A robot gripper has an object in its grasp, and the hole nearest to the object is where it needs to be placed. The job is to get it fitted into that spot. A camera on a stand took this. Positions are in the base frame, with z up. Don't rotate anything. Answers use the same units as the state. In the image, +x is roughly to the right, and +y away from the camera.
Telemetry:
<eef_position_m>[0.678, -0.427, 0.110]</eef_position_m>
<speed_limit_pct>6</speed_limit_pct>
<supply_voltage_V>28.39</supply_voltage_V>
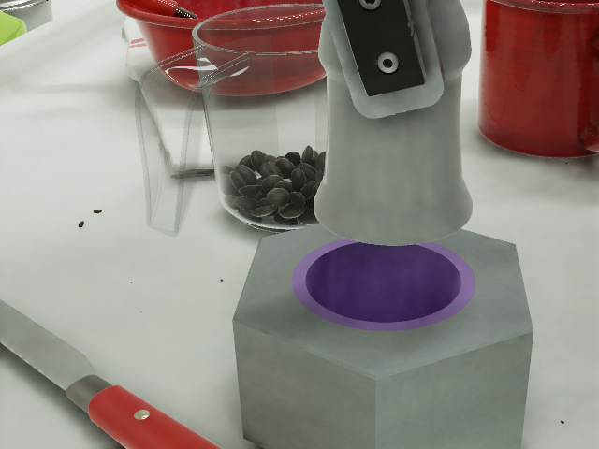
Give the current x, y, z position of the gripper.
[0.678, -0.427, 0.110]
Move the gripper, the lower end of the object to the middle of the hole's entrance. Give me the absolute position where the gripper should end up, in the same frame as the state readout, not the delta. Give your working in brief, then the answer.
Now at [0.678, -0.427, 0.110]
Move by [-0.003, 0.002, -0.024]
x: 0.678 - 0.003 = 0.675
y: -0.427 + 0.002 = -0.425
z: 0.110 - 0.024 = 0.086
Answer: [0.675, -0.425, 0.086]
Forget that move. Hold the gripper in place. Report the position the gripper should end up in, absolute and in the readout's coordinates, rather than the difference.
[0.678, -0.427, 0.110]
